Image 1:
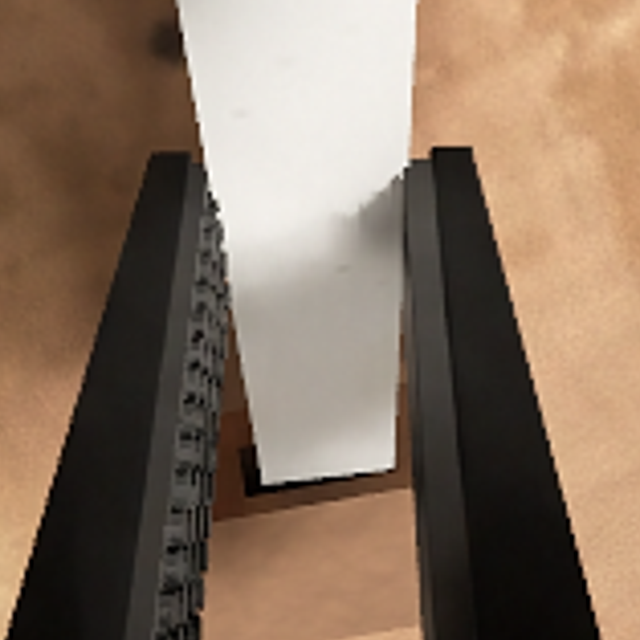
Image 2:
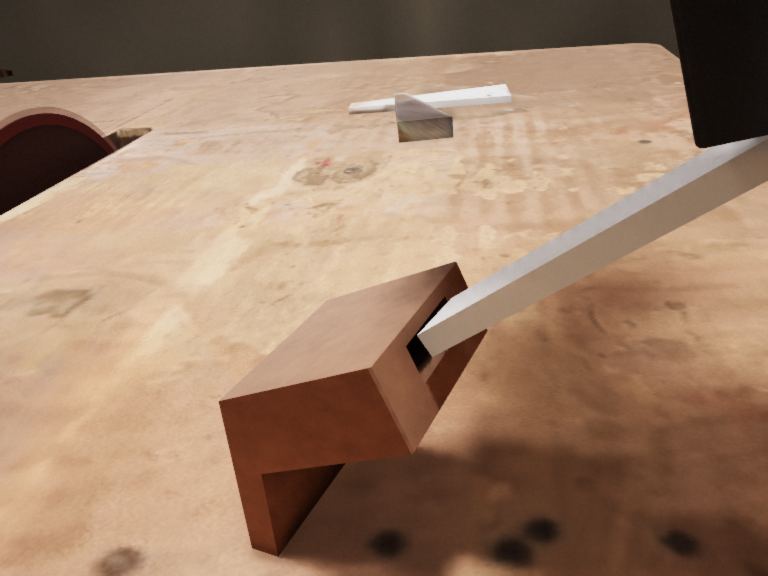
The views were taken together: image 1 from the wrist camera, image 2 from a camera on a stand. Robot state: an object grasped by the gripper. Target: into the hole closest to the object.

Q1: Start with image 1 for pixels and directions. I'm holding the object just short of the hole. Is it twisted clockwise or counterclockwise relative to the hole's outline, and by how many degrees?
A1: Clockwise, 4 degrees.
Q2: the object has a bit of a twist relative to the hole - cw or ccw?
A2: cw
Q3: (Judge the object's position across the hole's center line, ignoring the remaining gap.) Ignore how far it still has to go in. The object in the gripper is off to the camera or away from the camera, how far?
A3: To the camera, 2.8 mm.
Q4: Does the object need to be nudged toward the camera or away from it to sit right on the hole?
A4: Away from it
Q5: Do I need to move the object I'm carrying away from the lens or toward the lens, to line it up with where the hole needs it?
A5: I need to move it away from the lens.
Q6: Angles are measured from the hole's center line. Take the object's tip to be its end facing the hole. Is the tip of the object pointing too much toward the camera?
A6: No
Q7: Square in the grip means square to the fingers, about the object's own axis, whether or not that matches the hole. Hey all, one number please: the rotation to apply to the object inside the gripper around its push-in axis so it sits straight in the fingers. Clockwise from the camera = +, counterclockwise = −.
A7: 7°
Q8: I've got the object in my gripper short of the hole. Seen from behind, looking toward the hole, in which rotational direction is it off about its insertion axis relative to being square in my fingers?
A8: Counter-clockwise
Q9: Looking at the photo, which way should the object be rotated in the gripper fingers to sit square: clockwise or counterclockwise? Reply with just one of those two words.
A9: clockwise
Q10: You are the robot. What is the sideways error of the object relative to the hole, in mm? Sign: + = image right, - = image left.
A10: +1.5 mm
